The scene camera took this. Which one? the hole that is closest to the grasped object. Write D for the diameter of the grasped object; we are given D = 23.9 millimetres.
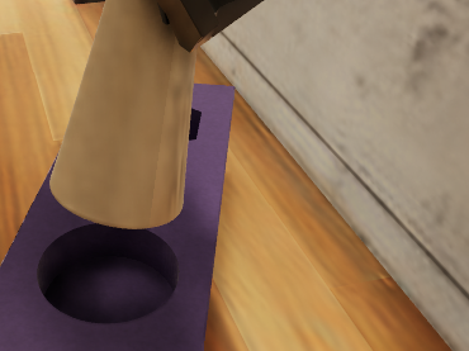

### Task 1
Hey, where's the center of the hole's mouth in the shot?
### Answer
(107, 268)
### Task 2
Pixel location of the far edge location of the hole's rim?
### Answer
(107, 222)
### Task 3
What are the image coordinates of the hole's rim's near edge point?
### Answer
(108, 323)
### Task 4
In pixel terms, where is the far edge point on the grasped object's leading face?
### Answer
(112, 165)
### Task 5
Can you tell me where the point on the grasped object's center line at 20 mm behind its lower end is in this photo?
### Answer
(138, 83)
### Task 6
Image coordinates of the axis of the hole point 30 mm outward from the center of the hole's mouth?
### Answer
(103, 138)
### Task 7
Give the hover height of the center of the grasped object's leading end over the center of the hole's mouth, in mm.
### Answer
18 mm
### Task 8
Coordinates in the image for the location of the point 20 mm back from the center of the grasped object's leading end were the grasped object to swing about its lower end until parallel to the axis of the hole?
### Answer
(114, 90)
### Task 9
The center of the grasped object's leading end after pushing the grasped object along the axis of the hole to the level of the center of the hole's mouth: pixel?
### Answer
(117, 266)
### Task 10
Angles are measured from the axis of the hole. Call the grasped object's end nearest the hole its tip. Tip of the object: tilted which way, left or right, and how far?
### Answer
11° to the left
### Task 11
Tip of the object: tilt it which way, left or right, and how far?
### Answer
11° to the right
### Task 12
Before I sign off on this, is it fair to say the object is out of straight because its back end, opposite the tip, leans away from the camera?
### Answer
Yes
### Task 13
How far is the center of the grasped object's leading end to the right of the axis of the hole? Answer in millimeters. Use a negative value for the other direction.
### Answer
2
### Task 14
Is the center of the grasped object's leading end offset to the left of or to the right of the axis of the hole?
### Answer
right
